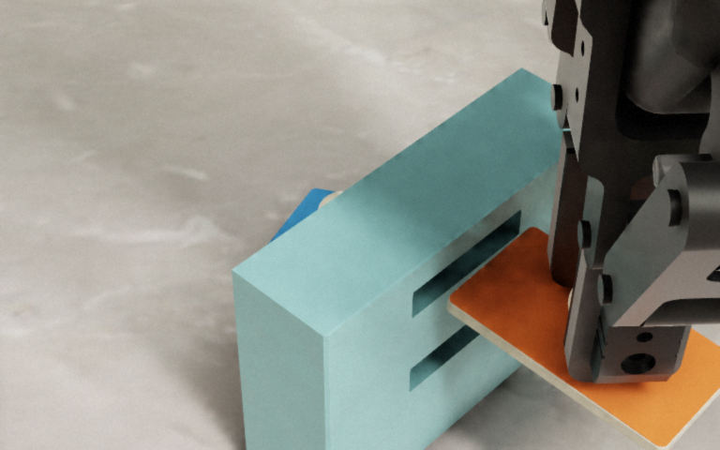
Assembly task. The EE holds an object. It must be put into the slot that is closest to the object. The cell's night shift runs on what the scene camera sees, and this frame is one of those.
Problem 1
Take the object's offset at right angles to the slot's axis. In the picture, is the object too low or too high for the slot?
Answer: It's too high in the picture.

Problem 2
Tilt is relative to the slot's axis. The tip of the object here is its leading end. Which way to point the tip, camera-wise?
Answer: Away from the camera.

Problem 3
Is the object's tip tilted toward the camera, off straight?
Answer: Yes.

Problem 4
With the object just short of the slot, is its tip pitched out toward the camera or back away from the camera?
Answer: Out toward the camera

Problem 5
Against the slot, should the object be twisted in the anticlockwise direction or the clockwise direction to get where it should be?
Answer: anticlockwise

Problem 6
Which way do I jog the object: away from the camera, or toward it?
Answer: toward

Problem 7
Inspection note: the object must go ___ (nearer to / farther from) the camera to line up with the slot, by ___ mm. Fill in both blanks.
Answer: Nearer to, 3.1 mm

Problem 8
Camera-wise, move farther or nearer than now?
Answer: Nearer
